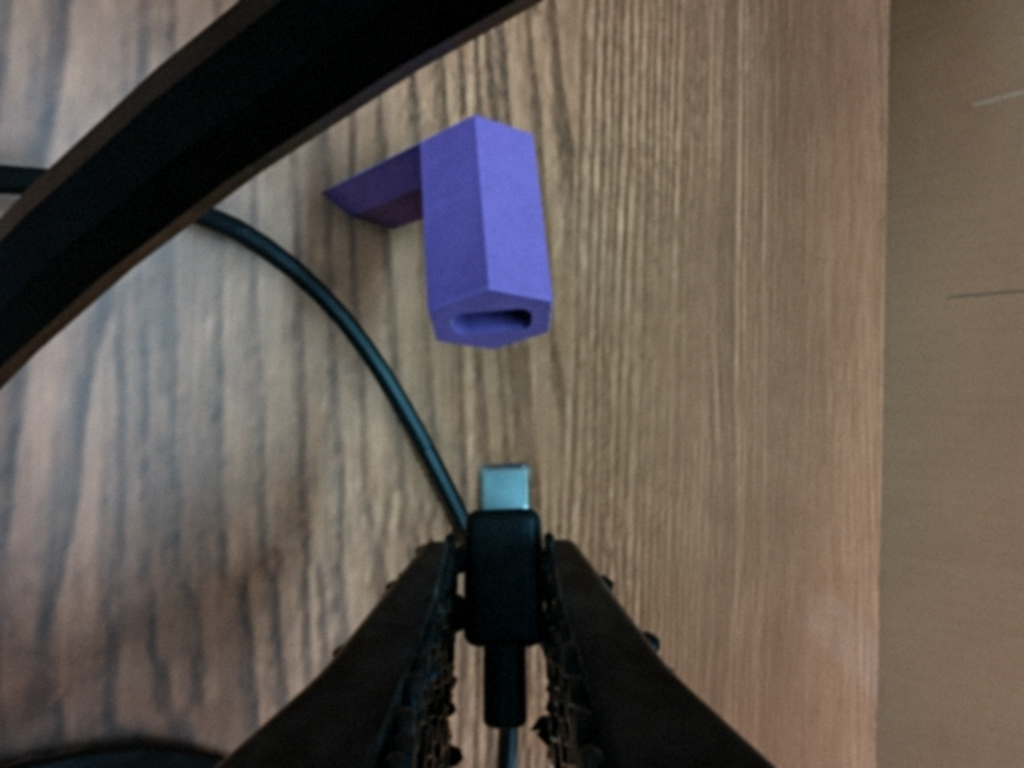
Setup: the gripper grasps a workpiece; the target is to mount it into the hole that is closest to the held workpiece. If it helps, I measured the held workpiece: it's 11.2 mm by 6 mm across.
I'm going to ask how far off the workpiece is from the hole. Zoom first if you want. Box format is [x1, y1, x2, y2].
[240, 158, 850, 768]
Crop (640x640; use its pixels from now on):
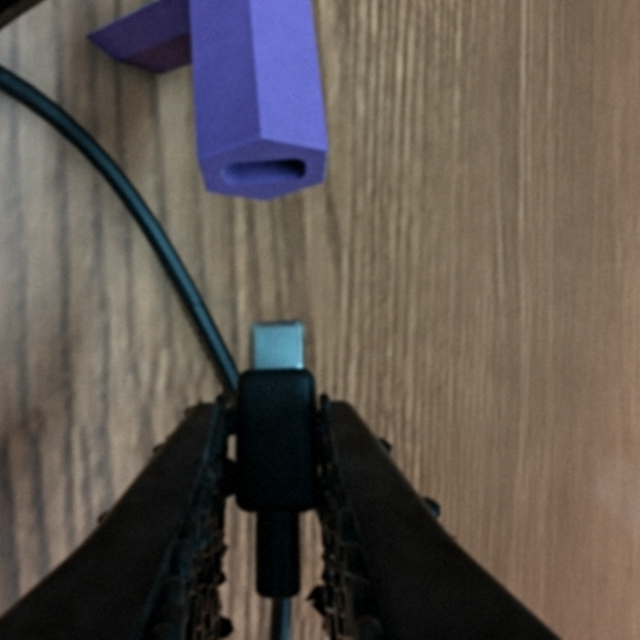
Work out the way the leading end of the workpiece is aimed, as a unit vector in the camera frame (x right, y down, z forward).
[-0.01, -0.94, 0.33]
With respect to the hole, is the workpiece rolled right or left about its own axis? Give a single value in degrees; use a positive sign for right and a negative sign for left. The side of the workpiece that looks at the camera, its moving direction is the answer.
-10.2
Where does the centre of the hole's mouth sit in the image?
(264, 172)
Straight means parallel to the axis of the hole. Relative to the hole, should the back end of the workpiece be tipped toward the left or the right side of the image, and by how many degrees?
Toward the right side, 4.3 degrees
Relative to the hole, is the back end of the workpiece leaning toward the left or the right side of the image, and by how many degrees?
Toward the left side, 4.3 degrees
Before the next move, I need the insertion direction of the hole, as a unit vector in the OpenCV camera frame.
[-0.09, -0.93, 0.35]
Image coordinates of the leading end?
(276, 320)
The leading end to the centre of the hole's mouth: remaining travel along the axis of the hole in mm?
23.8 mm
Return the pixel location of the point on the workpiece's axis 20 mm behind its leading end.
(277, 465)
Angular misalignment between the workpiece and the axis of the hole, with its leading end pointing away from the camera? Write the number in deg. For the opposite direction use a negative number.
-1.0
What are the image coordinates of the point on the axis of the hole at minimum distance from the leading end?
(276, 319)
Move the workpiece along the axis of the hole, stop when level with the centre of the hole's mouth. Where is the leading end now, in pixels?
(264, 173)
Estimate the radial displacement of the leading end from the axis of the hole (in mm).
0.5
